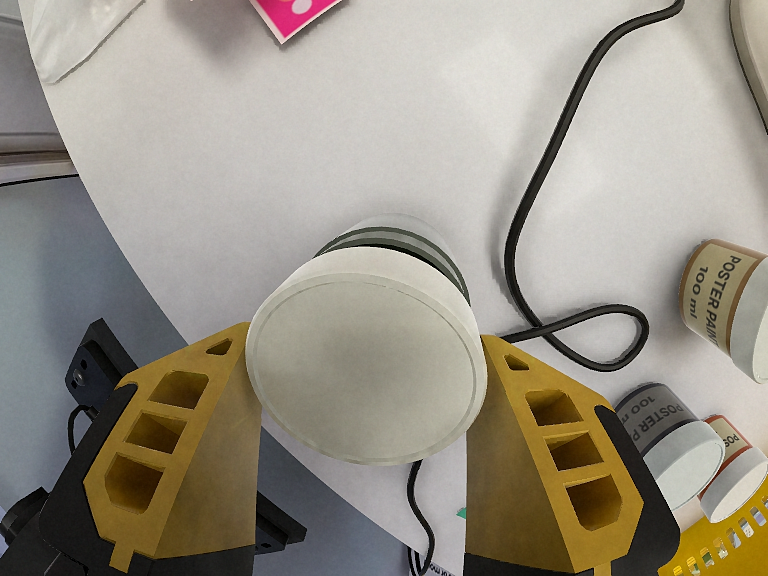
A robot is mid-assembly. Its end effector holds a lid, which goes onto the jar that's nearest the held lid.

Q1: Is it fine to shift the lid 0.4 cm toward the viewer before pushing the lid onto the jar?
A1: No. Swing the lid's tail end 5° toward the viewer, pivoting on its leading end. Then make that move, and push it straight on.

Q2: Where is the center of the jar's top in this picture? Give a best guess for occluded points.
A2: x=376, y=332

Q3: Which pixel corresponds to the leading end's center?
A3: x=370, y=352

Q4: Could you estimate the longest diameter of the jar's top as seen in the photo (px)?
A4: 185 px

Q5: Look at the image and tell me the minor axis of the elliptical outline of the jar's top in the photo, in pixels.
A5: 167 px

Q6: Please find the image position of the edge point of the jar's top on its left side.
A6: x=287, y=304

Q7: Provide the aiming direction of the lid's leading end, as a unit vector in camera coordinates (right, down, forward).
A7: [0.13, -0.38, 0.92]

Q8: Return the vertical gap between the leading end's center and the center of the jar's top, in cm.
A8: 0.4 cm

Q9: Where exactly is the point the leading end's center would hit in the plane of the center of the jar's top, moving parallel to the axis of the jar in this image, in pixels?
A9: x=372, y=345

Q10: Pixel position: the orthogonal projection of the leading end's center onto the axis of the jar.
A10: x=374, y=338
